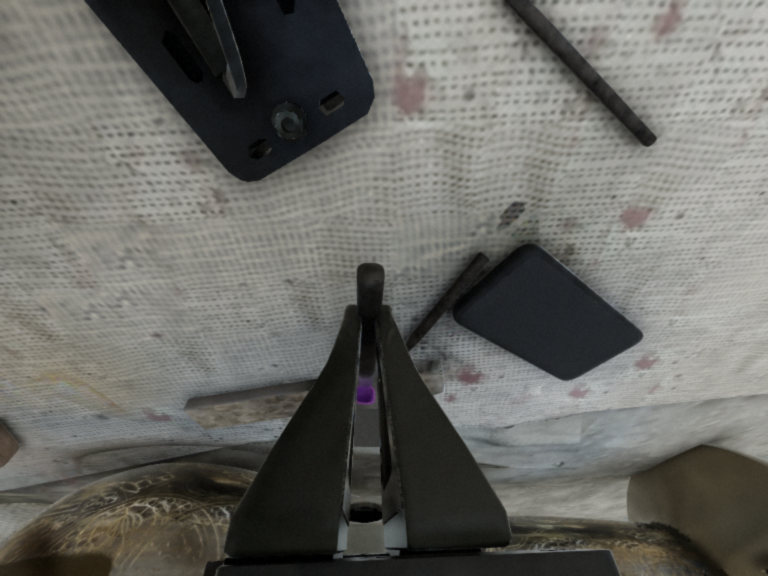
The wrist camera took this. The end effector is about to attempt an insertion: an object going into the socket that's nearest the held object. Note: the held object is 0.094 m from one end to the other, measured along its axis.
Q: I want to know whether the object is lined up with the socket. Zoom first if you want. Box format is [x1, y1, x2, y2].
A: [320, 330, 420, 430]
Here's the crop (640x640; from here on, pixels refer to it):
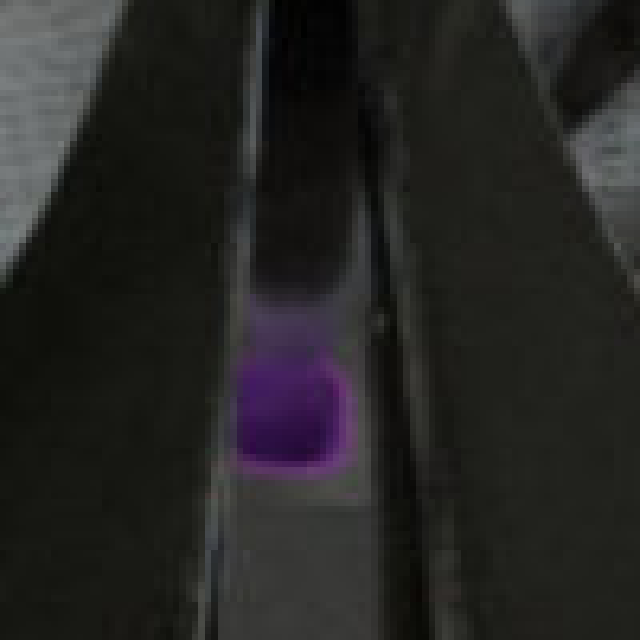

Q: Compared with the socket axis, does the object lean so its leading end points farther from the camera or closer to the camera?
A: farther

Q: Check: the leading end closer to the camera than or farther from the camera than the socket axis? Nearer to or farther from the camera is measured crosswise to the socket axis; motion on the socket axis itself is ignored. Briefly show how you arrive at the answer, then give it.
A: Leading end at (291, 353), socket at (285, 413)
Gap along the axis ≈ 4.8 mm
Pushed straight in, it lands at (284, 384)
Its miss has a component of 27.4 px farther from the camera
Scale that way ≈ 10.13 px/mm
Offset = 27.4 / 10.13 = 2.7 mm
Final answer: farther

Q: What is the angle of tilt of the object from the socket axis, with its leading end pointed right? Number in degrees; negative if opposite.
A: +4

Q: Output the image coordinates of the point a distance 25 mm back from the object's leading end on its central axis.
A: (296, 228)
